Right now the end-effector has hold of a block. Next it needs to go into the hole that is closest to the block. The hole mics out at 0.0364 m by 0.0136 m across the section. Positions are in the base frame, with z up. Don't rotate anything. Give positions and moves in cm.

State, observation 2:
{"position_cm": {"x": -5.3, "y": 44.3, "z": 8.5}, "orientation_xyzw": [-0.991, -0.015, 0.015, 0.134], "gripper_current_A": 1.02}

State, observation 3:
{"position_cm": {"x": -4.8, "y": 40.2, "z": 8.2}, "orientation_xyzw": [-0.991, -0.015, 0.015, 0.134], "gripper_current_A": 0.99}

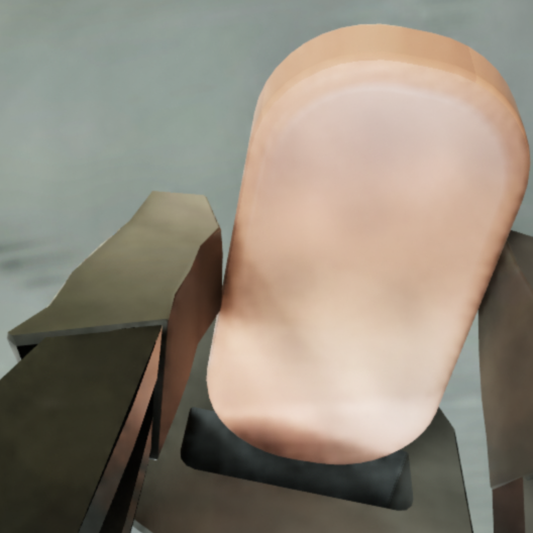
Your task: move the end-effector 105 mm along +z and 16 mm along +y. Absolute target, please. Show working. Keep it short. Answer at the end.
Now at {"x": -4.8, "y": 40.2, "z": 8.2}
Move by {"x": 0.0, "y": 1.6, "z": 10.5}
x: -4.8 + 0.0 = -4.8
y: 40.2 + 1.6 = 41.8
z: 8.2 + 10.5 = 18.7
Answer: {"x": -4.8, "y": 41.8, "z": 18.7}

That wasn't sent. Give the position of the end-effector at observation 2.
{"x": -5.3, "y": 44.3, "z": 8.5}
